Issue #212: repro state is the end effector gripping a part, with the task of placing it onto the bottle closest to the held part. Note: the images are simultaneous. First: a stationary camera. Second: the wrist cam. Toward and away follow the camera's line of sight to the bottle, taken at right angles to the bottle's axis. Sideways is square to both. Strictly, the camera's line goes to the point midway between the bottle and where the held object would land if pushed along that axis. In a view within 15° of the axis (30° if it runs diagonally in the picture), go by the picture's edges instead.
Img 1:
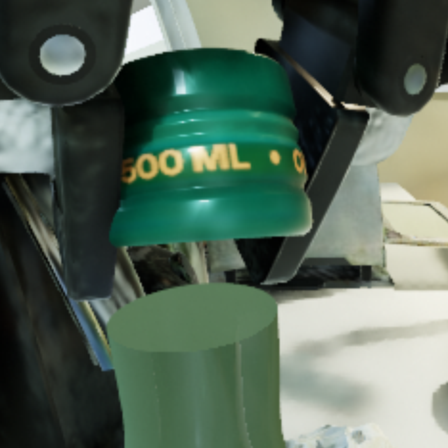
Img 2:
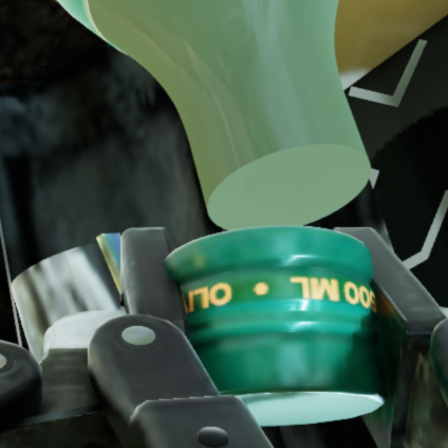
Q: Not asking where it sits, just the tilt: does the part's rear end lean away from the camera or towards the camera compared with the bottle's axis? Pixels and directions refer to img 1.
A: away
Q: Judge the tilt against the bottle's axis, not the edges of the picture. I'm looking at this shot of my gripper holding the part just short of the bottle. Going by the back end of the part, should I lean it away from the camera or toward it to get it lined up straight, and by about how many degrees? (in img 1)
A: Toward the camera, 12°
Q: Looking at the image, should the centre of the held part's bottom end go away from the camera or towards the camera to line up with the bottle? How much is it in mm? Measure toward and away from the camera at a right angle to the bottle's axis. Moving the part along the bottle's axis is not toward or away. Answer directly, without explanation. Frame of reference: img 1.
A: towards, 4.9 mm
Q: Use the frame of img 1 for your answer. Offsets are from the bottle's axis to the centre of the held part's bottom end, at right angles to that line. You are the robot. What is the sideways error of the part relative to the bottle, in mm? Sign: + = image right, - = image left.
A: +4.2 mm
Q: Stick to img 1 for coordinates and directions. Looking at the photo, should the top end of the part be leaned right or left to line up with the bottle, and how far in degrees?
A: Left, 4°
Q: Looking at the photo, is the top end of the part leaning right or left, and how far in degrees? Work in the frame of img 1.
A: Right, 4°
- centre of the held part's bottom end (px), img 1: (208, 239)
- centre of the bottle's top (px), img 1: (191, 312)
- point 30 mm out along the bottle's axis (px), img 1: (145, 96)
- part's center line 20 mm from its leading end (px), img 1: (188, 105)
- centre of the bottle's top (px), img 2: (288, 191)
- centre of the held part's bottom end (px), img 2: (263, 257)
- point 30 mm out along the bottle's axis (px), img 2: (345, 374)
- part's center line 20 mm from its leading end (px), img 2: (274, 389)
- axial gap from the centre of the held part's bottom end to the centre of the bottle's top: 8.9 mm
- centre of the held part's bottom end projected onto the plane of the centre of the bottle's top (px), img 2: (249, 207)
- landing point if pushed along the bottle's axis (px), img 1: (217, 297)
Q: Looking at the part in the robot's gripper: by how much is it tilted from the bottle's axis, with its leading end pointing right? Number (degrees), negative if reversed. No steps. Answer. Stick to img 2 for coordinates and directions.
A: 11
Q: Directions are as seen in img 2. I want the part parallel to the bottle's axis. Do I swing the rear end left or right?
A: right
